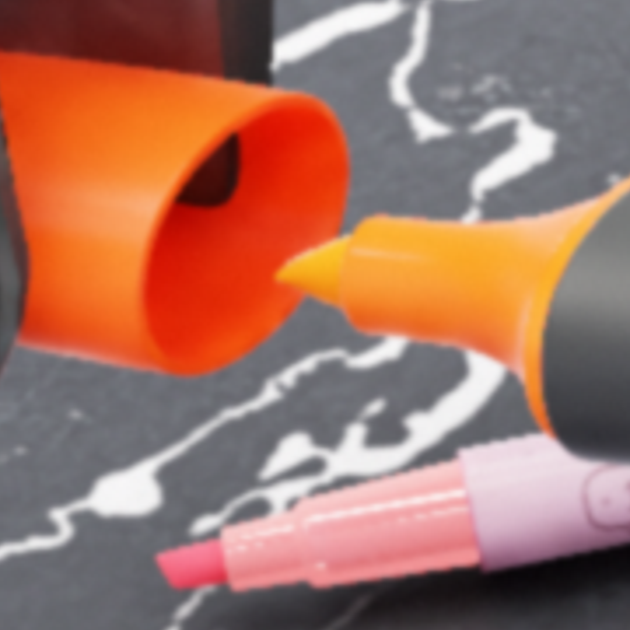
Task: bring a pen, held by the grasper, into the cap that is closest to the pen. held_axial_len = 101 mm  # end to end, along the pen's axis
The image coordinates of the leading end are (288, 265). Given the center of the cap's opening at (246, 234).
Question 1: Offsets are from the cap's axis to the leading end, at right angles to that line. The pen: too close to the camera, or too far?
Too close

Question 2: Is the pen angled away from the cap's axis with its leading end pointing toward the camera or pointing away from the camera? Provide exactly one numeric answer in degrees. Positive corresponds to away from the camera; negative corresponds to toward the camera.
+1
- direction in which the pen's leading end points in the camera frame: [-0.84, -0.09, 0.54]
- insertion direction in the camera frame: [-0.84, -0.14, 0.52]
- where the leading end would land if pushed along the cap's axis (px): (217, 252)
